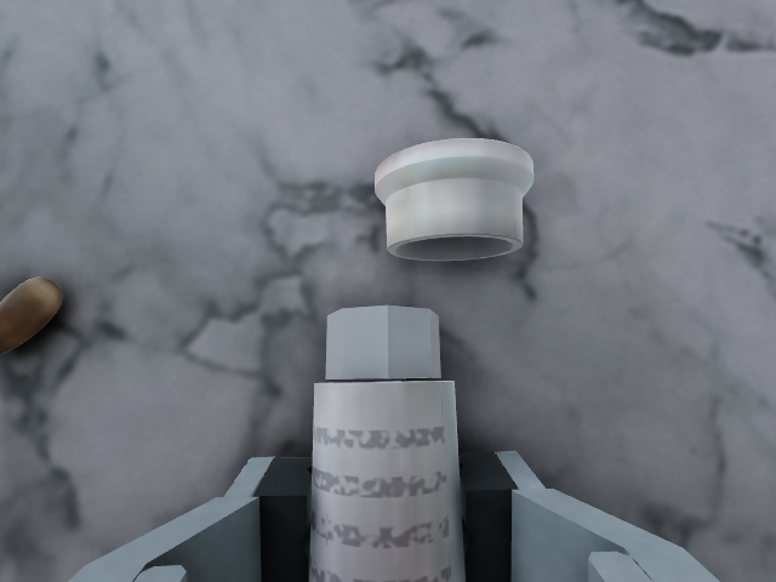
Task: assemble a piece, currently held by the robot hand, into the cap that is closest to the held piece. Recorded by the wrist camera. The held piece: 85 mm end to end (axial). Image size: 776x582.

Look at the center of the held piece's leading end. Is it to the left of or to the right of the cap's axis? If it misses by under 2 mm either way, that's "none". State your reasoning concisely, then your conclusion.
Leading end at x=383, y=315, cap at x=453, y=250
Gap along the axis ≈ 14.1 mm
Pushed straight in, it lands at x=383, y=250
Its miss has a component of 70.2 px left
Scale that way ≈ 4.59 px/mm
Offset = 70.2 / 4.59 = 15.3 mm
Final answer: left
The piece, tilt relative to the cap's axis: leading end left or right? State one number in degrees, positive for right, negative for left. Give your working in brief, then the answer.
Leading end at x=383, y=315
30 mm back along its center line: x=385, y=465
If it were straight, that would be at x=384, y=459
The difference has a component of 2.9 px right
At about 4.9 px/mm, that's 2.9 / 4.9 = 0.6 mm
Its tail end leans asin(0.6 / 30) = 1° that way, so its leading end points left
Final answer: -1
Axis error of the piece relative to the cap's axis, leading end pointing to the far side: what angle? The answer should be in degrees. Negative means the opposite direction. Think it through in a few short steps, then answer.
Leading end at x=383, y=315
30 mm back along its center line: x=385, y=465
If it were straight, that would be at x=384, y=459
The difference has a component of 7.3 px to the near side
At about 1.8 px/mm, that's 7.3 / 1.8 = 4.1 mm
Its tail end leans asin(4.1 / 30) = 8° that way, so its leading end points to the far side
Final answer: +8
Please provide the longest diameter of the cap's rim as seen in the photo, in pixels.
119 px
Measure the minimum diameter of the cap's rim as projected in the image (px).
23 px
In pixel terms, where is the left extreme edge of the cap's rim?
x=394, y=251
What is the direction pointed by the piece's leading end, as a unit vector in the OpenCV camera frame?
[-0.02, -0.97, 0.23]
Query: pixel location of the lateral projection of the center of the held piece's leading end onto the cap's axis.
x=454, y=314
